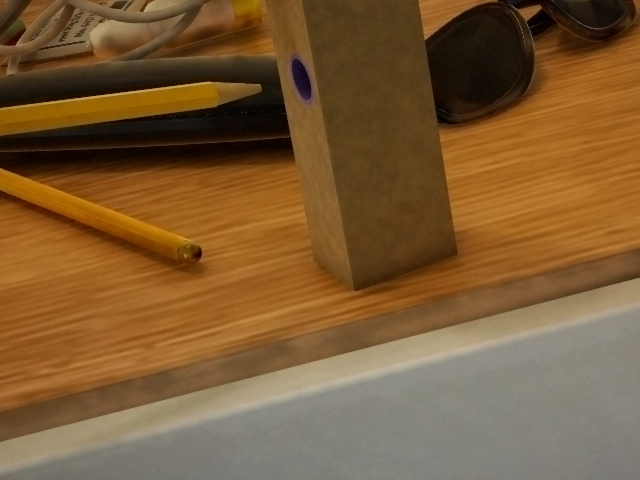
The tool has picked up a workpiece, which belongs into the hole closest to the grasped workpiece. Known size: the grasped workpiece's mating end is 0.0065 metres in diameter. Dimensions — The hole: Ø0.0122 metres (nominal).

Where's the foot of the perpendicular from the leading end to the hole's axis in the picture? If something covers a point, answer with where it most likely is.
(260, 92)
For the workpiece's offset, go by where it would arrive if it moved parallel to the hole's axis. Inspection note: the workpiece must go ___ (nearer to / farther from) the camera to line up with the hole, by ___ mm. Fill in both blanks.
Farther from, 1.4 mm
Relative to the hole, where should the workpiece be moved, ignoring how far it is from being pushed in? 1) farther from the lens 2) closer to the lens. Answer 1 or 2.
1
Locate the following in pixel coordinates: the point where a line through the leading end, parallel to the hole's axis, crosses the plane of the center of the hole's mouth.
(301, 74)
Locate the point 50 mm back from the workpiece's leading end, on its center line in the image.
(93, 109)
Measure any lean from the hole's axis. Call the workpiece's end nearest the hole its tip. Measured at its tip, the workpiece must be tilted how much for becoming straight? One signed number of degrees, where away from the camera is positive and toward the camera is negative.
-7°
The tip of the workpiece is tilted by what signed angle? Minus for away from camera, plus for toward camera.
-7°
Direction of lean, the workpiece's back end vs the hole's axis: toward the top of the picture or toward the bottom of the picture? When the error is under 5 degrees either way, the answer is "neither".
Up
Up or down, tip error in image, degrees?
Down 9°
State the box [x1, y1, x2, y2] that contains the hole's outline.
[291, 58, 311, 100]
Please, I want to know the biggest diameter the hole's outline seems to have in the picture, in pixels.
44 px
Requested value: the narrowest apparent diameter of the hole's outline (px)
15 px
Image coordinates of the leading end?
(260, 88)
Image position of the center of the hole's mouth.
(301, 79)
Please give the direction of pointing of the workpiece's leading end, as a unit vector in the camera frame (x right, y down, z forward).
[0.88, -0.15, 0.45]
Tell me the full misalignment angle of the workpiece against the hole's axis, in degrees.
12 degrees
